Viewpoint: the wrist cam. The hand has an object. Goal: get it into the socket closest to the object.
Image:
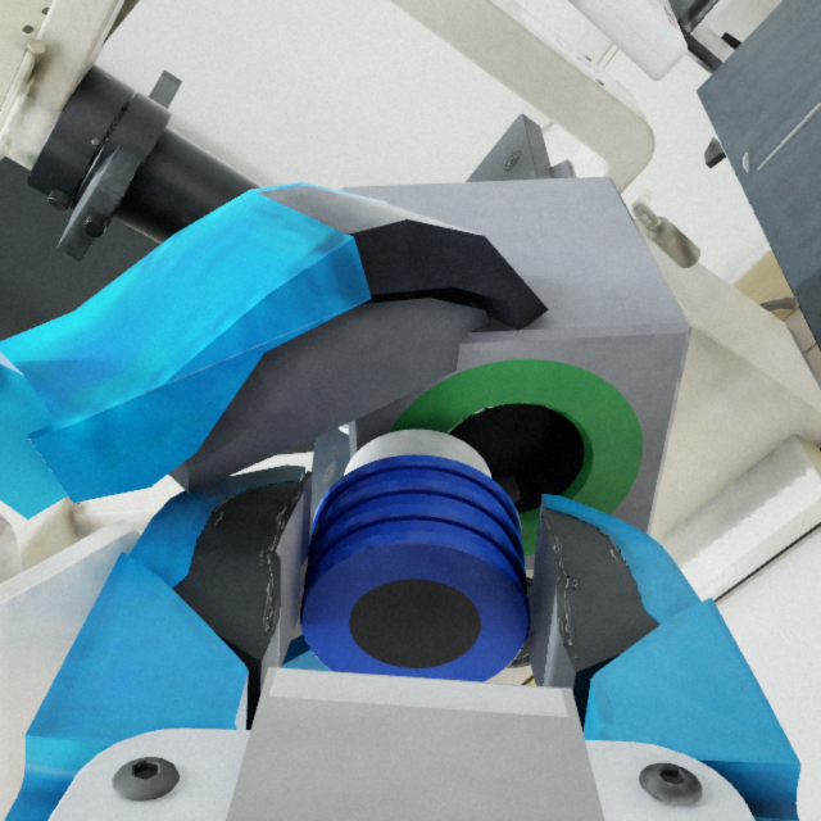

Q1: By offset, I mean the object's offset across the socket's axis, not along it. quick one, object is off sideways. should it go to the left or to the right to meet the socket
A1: to the right

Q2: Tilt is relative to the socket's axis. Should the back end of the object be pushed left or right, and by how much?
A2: Right, 5°

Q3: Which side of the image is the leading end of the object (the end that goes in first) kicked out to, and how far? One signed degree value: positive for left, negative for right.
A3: -5°

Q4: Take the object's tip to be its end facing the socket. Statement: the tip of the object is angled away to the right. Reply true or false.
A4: true

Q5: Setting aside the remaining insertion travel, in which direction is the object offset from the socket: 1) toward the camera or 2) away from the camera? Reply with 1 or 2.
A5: 1

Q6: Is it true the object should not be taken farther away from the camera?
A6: No

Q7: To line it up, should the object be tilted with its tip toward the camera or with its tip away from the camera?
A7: Tilt it 3° with its tip toward the camera.

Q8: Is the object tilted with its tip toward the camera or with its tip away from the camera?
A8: It's tilted 3° with its tip away from the camera.
